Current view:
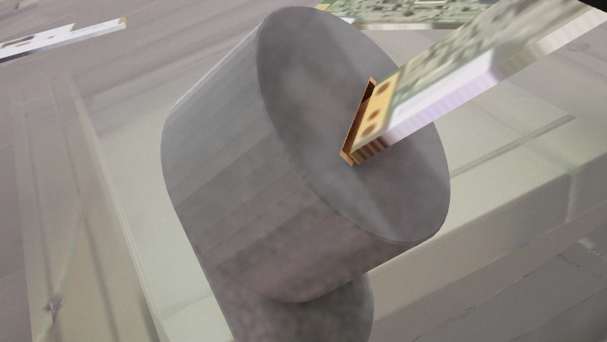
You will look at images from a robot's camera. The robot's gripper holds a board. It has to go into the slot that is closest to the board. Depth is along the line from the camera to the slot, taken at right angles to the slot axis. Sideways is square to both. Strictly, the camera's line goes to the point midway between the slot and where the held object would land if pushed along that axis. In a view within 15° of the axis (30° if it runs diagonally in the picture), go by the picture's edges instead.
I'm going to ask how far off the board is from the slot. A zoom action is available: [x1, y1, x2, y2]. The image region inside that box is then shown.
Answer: [270, 0, 570, 300]
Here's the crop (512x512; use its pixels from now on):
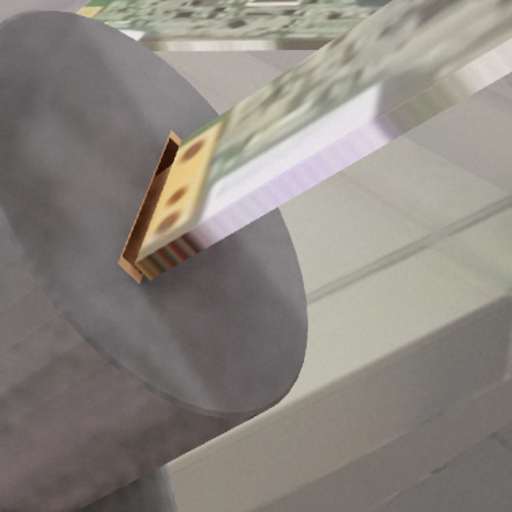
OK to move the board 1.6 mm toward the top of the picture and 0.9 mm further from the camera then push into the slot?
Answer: No. Tilt the board's back end 3 deg toward the top of the picture, pivoting on its leading end. Then make that move, and guide it straight in.
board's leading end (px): (165,207)
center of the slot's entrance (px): (156,201)
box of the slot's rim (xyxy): [122, 137, 186, 274]
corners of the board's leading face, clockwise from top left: (178,142), (192,157), (150,280), (134,264)
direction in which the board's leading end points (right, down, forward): [-0.69, 0.42, 0.59]
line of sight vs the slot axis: 59 deg
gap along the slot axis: 1.3 mm
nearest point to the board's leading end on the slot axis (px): (161,197)
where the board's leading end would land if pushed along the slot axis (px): (160,211)
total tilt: 3 deg
